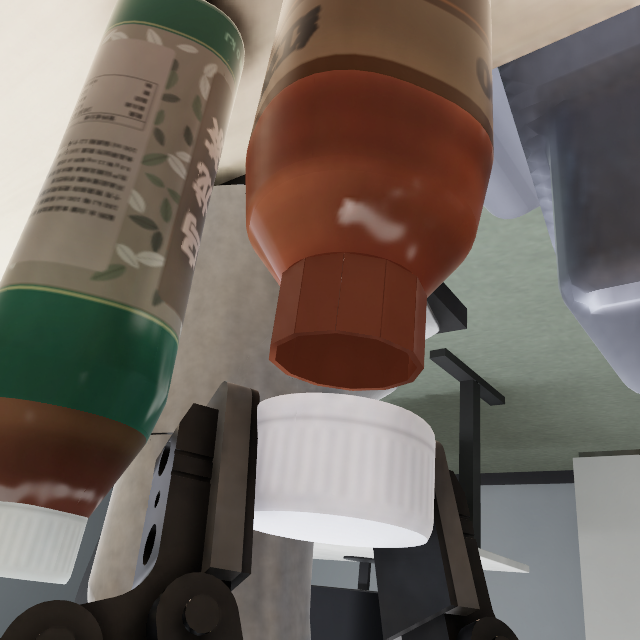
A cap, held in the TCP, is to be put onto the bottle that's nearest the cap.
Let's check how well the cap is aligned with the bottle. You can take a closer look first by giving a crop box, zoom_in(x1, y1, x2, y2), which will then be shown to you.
zoom_in(230, 220, 590, 580)
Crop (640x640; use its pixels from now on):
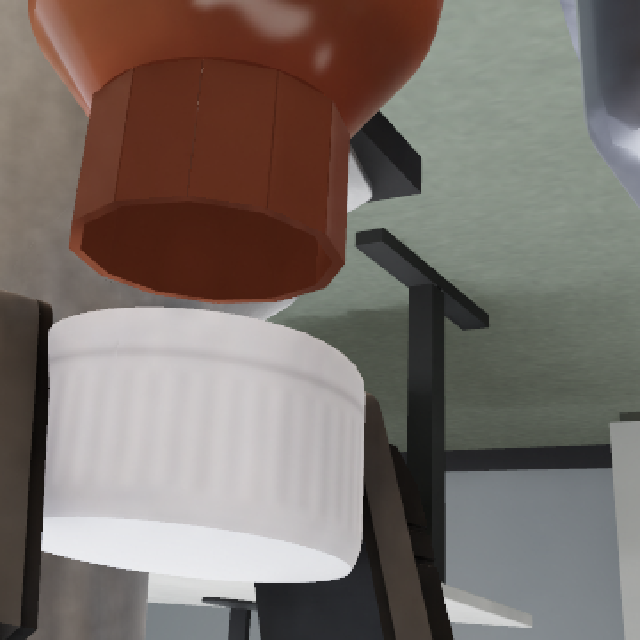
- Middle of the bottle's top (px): [203, 255]
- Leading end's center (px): [195, 365]
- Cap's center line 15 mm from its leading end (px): [181, 497]
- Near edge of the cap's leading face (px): [201, 305]
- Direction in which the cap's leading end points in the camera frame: [0.11, -0.88, 0.46]
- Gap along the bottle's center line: 1.3 cm
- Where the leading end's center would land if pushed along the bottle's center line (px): [205, 261]
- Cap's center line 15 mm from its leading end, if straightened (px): [181, 498]
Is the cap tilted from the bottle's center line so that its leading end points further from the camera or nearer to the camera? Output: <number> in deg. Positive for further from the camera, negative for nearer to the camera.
2
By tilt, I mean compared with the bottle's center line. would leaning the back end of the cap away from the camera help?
yes
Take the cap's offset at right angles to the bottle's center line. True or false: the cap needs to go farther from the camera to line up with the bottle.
False
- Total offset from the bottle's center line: 0.2 cm
